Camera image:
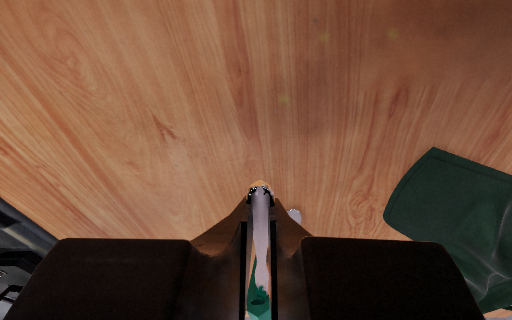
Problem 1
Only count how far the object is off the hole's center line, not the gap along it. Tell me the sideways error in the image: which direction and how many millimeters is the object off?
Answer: Right, 5.4 mm

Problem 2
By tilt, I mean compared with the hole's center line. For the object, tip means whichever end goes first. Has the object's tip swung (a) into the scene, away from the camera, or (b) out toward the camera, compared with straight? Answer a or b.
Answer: a

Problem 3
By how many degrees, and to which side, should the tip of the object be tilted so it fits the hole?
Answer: 4° to the right

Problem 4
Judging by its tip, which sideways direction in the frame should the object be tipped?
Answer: Right
